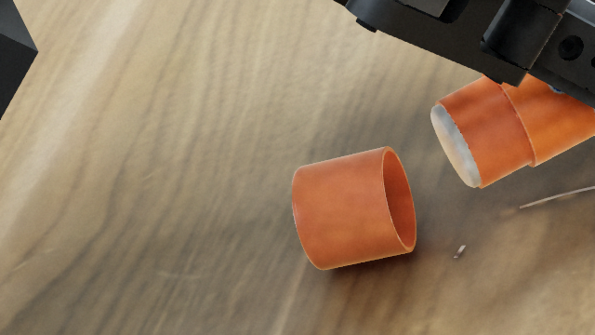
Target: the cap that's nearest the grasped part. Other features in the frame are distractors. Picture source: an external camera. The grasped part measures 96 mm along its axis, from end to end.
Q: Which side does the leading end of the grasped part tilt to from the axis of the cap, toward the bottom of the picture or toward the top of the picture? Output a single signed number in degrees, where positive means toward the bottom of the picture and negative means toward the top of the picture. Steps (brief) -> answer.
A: Leading end at (450, 149)
30 mm back along its center line: (554, 94)
If it were straight, that would be at (565, 123)
The difference has a component of 30.9 px toward the top of the picture
At about 4.01 px/mm, that's 30.9 / 4.01 = 7.7 mm
Its back end leans asin(7.7 / 30) = 15° that way, so its leading end points toward the bottom of the picture
Answer: 15

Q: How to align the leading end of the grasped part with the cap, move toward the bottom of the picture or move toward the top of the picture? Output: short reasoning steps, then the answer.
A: Leading end at (450, 149), cap at (399, 199)
Gap along the axis ≈ 15.3 mm
Pushed straight in, it lands at (392, 162)
Its miss has a component of 37.2 px toward the top of the picture
Scale that way ≈ 3.96 px/mm
Offset = 37.2 / 3.96 = 9.4 mm
Answer: Down

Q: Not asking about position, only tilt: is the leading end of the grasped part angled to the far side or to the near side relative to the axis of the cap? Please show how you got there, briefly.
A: If it were straight, the grasped part would be seen about 77° from end-on
It's seen about 98° from end-on
Its back end leans 98 - 77 = 21° to the far side, so its leading end points to the near side
Answer: Near side
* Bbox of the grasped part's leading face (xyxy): [428, 109, 472, 189]
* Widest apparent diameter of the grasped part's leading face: 90 px
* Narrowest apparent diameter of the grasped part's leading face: 13 px
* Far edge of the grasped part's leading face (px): (445, 155)
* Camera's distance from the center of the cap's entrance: 55.5 cm
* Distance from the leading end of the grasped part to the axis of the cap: 9.5 mm
